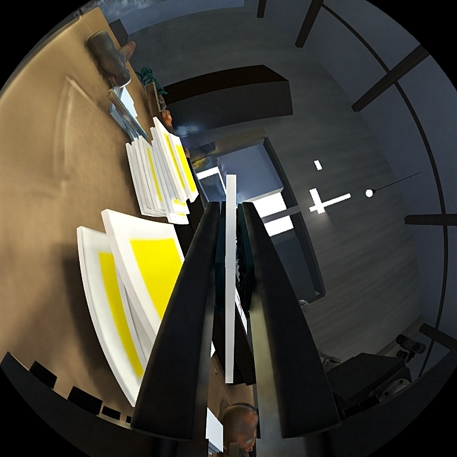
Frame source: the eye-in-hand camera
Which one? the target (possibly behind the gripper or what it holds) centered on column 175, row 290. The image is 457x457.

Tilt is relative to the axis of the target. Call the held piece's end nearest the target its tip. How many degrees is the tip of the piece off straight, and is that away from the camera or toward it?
5°, toward the camera

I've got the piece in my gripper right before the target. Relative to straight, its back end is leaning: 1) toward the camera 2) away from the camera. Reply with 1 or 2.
2

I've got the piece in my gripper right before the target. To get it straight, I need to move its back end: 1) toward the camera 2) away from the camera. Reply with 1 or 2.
1

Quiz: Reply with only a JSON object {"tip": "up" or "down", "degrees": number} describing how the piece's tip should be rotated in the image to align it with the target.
{"tip": "down", "degrees": 19}
